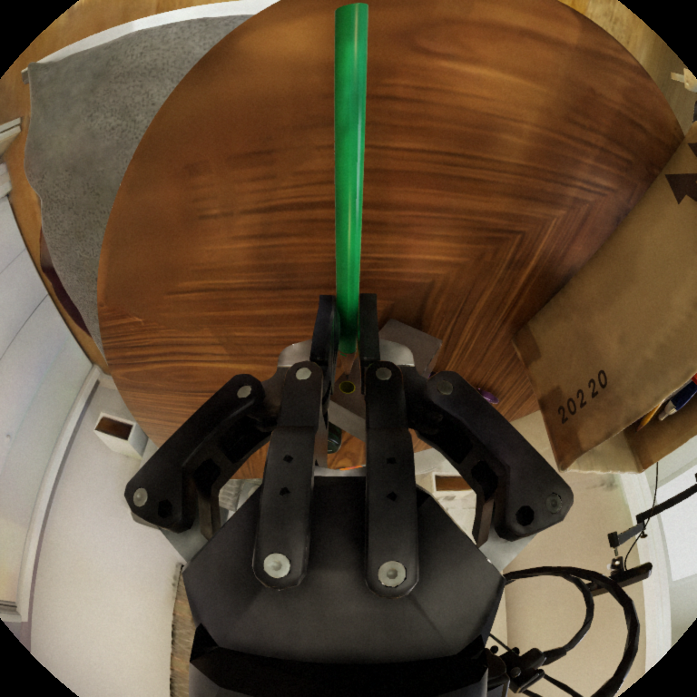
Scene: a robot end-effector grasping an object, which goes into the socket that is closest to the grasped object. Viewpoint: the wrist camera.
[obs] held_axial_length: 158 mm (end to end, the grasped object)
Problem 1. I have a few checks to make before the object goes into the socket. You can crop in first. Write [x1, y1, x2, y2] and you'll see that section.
[300, 340, 400, 440]
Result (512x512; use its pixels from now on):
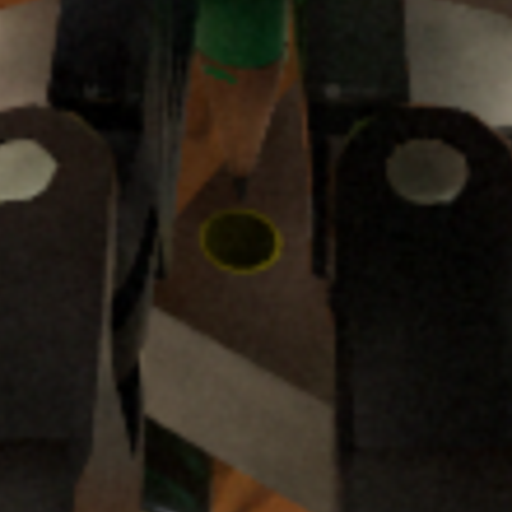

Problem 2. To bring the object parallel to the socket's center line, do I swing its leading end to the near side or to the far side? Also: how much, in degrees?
0°

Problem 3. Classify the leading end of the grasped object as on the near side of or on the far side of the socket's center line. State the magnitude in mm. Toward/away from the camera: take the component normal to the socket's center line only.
3.6 mm to the far side

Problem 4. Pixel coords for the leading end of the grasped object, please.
[240, 200]

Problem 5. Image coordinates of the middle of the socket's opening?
[240, 240]

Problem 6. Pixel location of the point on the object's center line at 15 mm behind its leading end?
[241, 104]

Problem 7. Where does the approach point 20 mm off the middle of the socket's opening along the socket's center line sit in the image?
[239, 113]

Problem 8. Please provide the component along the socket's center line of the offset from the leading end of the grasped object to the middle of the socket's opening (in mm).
2.1

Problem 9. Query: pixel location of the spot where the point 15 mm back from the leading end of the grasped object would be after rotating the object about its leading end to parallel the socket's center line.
[240, 104]

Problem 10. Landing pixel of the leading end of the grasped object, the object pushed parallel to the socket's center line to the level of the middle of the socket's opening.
[240, 212]
